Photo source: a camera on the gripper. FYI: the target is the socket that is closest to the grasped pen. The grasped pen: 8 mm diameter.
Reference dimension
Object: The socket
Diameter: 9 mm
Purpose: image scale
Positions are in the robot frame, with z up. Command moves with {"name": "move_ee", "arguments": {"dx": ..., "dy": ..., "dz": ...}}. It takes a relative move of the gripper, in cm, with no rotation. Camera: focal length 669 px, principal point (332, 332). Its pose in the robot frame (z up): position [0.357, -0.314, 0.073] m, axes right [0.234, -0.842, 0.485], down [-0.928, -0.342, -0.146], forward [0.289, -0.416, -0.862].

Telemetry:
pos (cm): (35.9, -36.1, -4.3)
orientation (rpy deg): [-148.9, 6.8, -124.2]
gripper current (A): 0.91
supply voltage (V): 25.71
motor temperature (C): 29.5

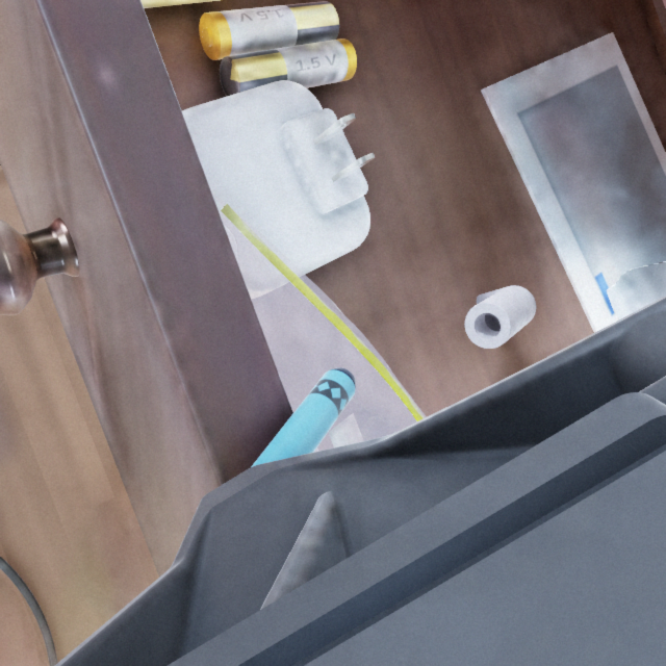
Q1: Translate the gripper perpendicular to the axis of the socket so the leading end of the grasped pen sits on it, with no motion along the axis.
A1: {"name": "move_ee", "arguments": {"dx": -0.6, "dy": -0.6, "dz": 0.2}}
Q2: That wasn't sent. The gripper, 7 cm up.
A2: {"name": "move_ee", "arguments": {"dx": 0.0, "dy": 0.0, "dz": 7.0}}
